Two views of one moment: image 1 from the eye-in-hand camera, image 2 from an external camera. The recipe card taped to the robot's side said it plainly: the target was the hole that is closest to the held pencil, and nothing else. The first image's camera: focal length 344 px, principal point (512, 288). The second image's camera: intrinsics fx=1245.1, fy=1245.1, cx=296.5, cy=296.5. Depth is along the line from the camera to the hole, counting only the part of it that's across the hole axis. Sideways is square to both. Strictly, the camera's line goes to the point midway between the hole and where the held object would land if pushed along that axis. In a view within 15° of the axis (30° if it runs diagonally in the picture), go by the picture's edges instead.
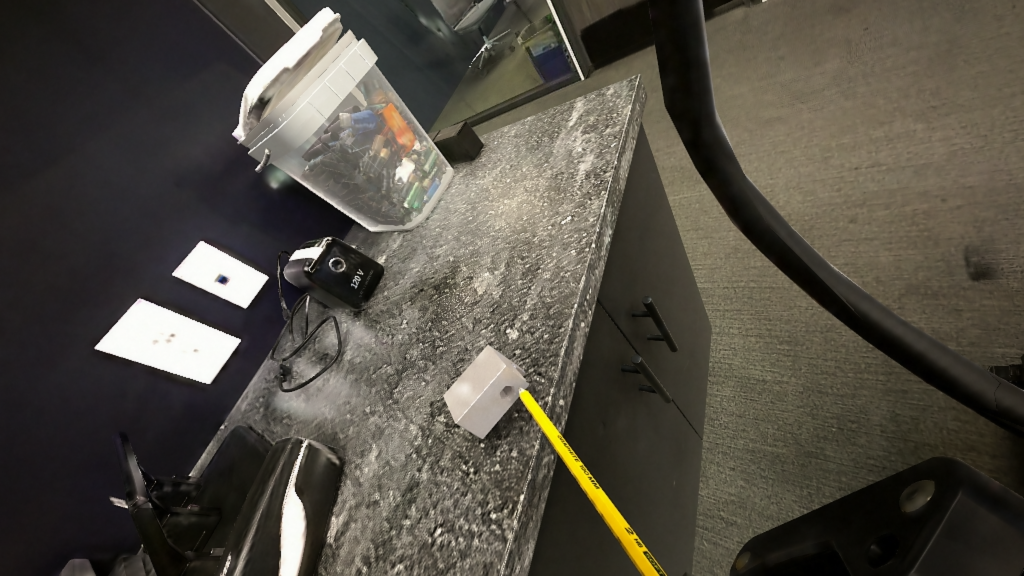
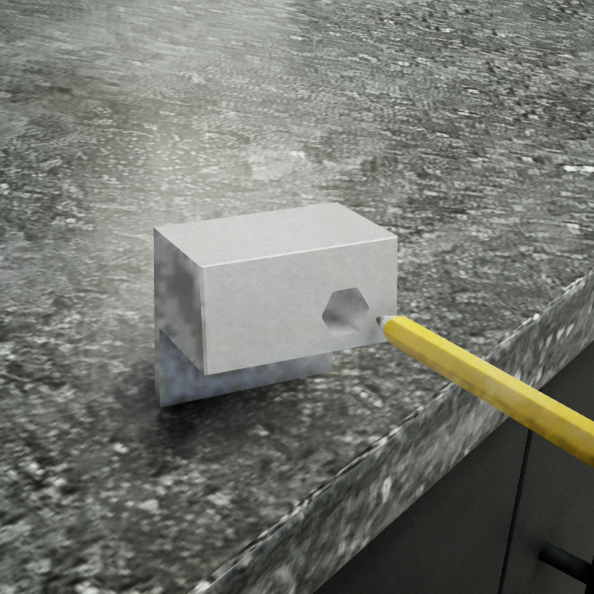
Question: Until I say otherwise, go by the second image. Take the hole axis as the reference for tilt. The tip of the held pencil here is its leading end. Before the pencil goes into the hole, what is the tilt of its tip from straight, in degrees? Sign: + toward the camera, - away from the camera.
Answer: -4°
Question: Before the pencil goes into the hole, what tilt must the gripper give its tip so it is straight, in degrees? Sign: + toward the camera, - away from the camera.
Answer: +4°
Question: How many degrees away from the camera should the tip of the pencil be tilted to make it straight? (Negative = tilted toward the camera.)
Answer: -4°
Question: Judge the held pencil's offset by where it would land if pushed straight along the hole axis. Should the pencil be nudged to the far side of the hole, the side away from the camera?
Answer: No
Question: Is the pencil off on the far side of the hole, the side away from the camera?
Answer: Yes
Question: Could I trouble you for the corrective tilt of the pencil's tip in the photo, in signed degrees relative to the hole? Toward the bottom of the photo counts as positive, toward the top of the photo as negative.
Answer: -2°
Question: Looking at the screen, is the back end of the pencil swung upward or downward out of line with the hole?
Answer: upward
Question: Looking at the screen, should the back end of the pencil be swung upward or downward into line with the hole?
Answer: downward
